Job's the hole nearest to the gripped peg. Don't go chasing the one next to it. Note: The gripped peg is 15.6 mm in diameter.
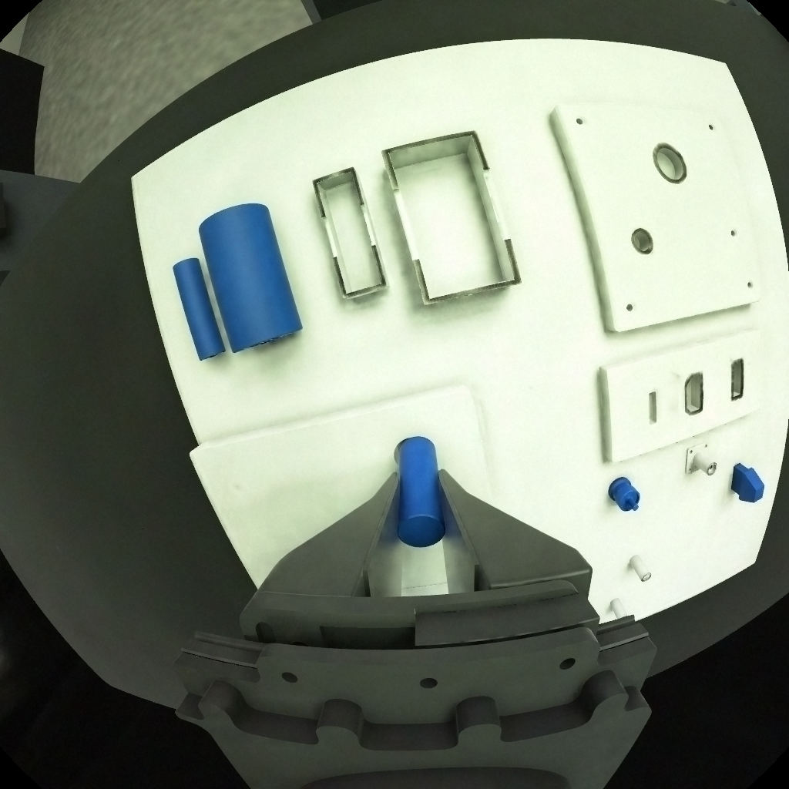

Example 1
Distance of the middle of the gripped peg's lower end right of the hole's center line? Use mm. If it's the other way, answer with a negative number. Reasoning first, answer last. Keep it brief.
Leading end at [417, 451], hole at [413, 455]
Gap along the axis ≈ 4.2 mm
Pushed straight in, it lands at [417, 447]
Its miss has a component of 3.9 px right
Scale that way ≈ 2.24 px/mm
Offset = 3.9 / 2.24 = 1.7 mm
Answer: 1.7

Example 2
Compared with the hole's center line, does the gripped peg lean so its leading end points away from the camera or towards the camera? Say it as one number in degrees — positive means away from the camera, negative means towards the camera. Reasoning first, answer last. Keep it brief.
If it were straight, the gripped peg would be seen about 24° from end-on
It's seen about 33° from end-on
Its back end leans 33 - 24 = 9° away from the camera, so its leading end points towards the camera
Answer: -9

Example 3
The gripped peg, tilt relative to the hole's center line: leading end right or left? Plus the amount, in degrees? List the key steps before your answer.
Leading end at [417, 451]
30 mm back along its center line: [419, 495]
If it were straight, that would be at [414, 485]
The difference has a component of 5.9 px right
At about 2.77 px/mm, that's 5.9 / 2.77 = 2.1 mm
Its back end leans asin(2.1 / 30) = 4° that way, so its leading end points left
Answer: left, 4°

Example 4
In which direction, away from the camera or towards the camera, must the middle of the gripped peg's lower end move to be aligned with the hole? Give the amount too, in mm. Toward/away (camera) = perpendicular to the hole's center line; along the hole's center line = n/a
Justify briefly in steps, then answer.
Leading end at [417, 451], hole at [413, 455]
Gap along the axis ≈ 4.2 mm
Pushed straight in, it lands at [417, 447]
Its miss has a component of 8.7 px towards the camera
Scale that way ≈ 2.03 px/mm
Offset = 8.7 / 2.03 = 4.3 mm
Answer: away, 4.3 mm
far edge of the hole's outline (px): [411, 472]
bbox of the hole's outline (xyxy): [394, 438, 432, 472]
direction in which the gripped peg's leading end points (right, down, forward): [0.03, -0.40, 0.92]
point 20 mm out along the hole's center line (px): [411, 476]
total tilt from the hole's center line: 9°
